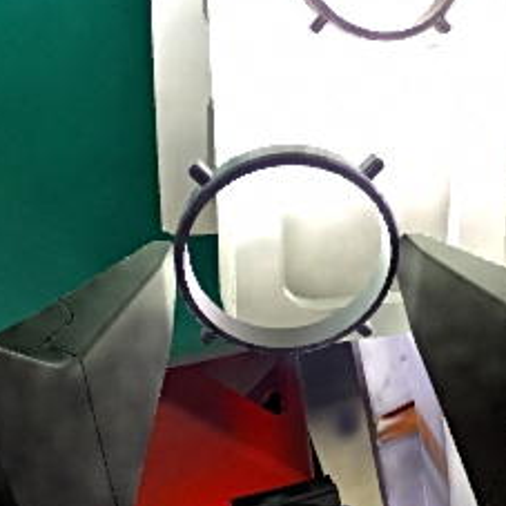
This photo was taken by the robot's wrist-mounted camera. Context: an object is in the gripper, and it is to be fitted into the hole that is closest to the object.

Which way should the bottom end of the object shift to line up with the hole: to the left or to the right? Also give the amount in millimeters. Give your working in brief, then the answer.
Leading end at (285, 247), hole at (375, 213)
Gap along the axis ≈ 22.0 mm
Pushed straight in, it lands at (269, 217)
Its miss has a component of 106.7 px to the left
Scale that way ≈ 3.82 px/mm
Offset = 106.7 / 3.82 = 27.9 mm
So: Right, 27.9 mm

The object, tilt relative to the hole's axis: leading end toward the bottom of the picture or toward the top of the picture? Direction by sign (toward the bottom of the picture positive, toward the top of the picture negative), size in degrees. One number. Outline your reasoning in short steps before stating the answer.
Leading end at (285, 247)
10 mm back along its center line: (290, 270)
If it were straight, that would be at (295, 265)
The difference has a component of 5.5 px toward the bottom of the picture
At about 4.73 px/mm, that's 5.5 / 4.73 = 1.2 mm
Its tail end leans asin(1.2 / 10) = 7° that way, so its leading end points toward the top of the picture
So: -7

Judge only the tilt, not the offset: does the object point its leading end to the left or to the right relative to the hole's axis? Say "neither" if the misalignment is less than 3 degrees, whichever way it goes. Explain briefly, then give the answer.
Leading end at (285, 247)
10 mm back along its center line: (290, 270)
If it were straight, that would be at (295, 265)
The difference has a component of 5.2 px to the left
At about 5.04 px/mm, that's 5.2 / 5.04 = 1.0 mm
Its tail end leans asin(1.0 / 10) = 6° that way, so its leading end points to the right
So: Right
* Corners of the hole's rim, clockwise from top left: (278, 114), (466, 111), (451, 295), (277, 314)
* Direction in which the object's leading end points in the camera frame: [0.00, -0.28, 0.96]
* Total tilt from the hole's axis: 9 degrees
